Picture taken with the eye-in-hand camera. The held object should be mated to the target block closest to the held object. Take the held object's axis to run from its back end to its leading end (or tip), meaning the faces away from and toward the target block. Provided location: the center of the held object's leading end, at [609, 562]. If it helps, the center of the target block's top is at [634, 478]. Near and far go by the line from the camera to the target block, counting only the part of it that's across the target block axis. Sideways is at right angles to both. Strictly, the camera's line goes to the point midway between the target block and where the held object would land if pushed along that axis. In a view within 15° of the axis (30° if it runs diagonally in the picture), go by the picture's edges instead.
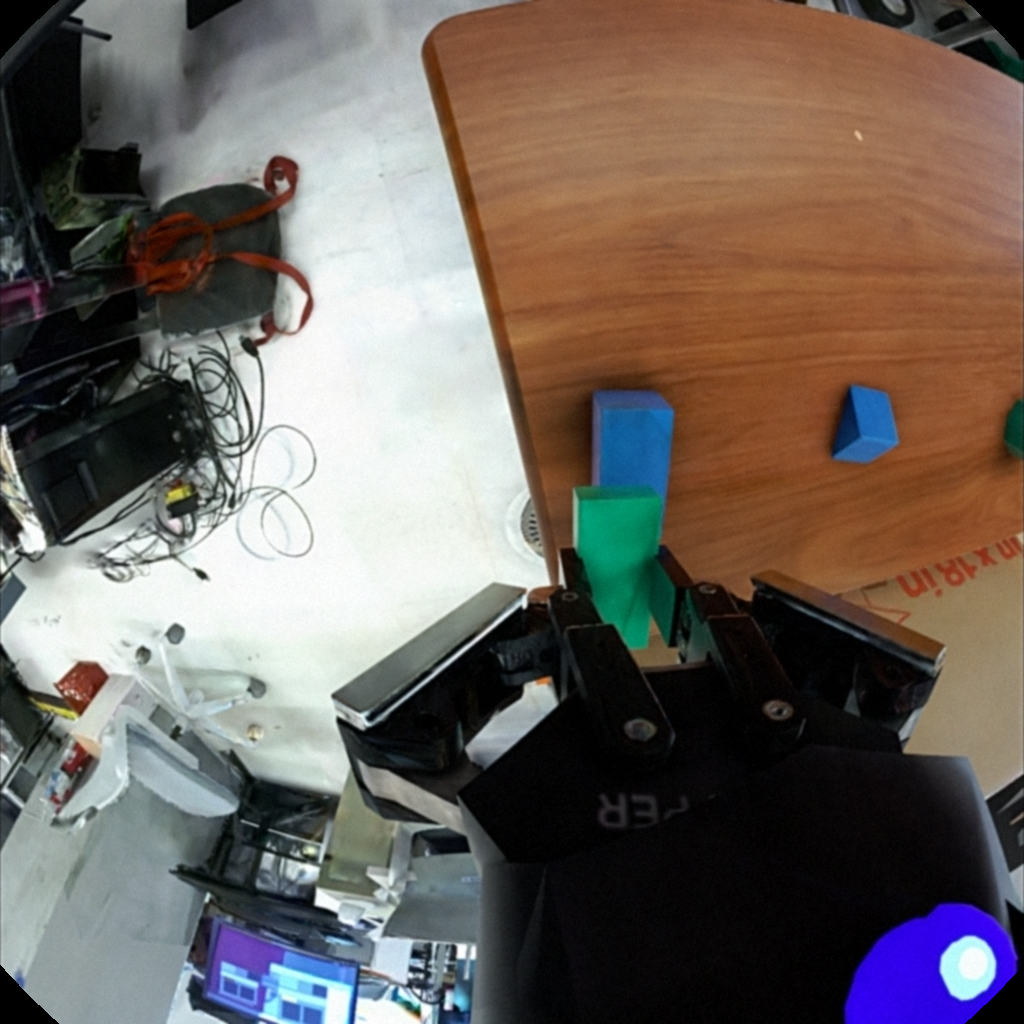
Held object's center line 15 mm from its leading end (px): [616, 581]
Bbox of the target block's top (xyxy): [596, 408, 675, 541]
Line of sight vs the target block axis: 27°
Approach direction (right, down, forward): [0.05, -0.48, 0.87]
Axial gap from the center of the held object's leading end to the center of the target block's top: 30 mm
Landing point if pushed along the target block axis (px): [600, 522]
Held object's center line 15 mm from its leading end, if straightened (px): [614, 587]

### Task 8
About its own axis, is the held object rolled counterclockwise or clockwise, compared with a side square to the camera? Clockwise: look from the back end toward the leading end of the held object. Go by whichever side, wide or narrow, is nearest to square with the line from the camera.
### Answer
Clockwise

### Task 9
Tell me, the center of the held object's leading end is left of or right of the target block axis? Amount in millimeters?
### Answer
Left, 19 mm

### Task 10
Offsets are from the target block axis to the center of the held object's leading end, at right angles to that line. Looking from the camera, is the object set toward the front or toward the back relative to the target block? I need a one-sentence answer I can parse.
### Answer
It is set toward the back.

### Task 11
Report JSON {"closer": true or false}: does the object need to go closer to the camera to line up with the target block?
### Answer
{"closer": true}

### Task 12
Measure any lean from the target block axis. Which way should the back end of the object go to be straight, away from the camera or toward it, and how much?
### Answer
Away from the camera, 7 degrees.

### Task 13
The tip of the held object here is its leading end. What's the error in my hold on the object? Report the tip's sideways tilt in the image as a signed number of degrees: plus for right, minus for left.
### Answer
-5°
